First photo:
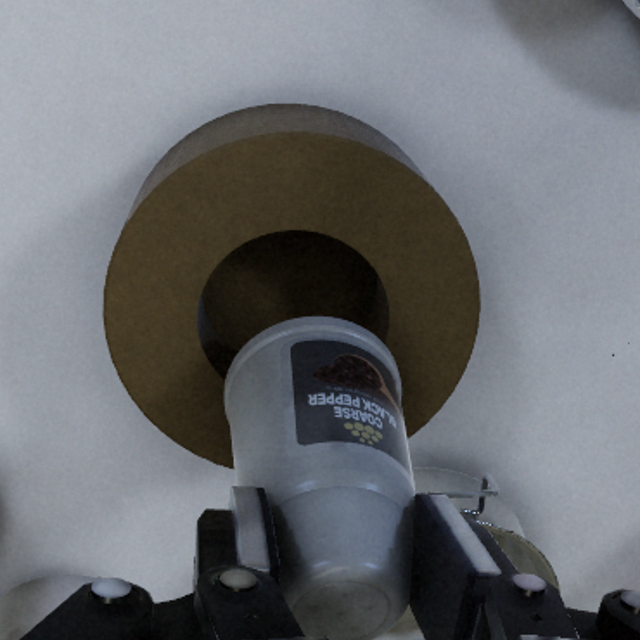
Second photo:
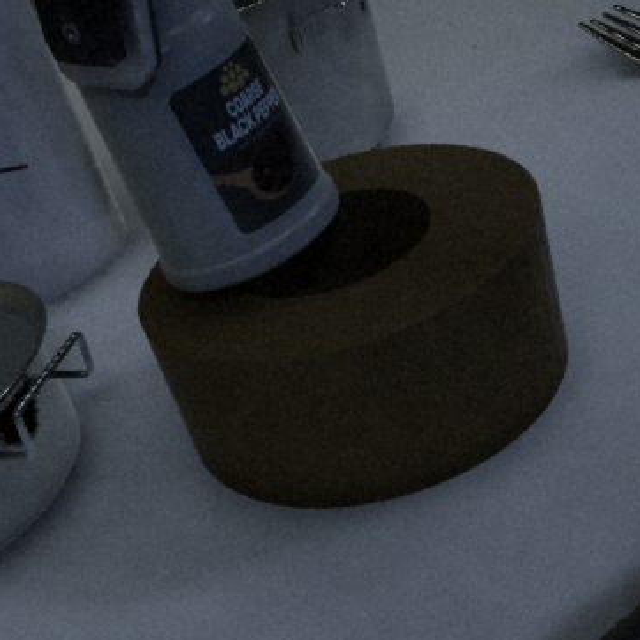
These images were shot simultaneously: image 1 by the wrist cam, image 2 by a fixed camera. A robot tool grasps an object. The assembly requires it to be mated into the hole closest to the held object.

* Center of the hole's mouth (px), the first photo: (293, 322)
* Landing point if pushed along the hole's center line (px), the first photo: (310, 378)
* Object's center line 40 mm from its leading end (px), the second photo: (176, 84)
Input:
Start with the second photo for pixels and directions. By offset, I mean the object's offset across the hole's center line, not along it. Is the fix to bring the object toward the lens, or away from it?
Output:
Toward the lens, 4 mm.
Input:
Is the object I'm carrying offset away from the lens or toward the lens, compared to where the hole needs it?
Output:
It's offset away from the lens.
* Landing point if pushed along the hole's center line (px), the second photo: (259, 257)
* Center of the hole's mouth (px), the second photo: (328, 240)
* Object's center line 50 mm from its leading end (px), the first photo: (330, 531)
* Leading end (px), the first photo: (311, 388)
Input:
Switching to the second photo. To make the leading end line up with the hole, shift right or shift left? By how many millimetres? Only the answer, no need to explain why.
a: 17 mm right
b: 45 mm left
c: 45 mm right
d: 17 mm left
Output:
a
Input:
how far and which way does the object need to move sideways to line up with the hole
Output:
17 mm right
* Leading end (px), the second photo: (253, 238)
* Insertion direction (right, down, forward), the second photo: [0.33, 0.77, 0.54]
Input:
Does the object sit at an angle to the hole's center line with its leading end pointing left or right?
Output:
Right
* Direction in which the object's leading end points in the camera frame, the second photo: [0.43, 0.75, 0.49]
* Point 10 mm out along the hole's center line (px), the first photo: (296, 339)
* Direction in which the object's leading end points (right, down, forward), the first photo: [0.05, -0.63, 0.78]
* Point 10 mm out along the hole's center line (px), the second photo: (316, 202)
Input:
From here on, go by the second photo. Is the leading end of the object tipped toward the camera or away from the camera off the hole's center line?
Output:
Toward
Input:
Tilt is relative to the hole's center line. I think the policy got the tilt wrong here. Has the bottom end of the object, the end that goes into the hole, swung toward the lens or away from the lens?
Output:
toward
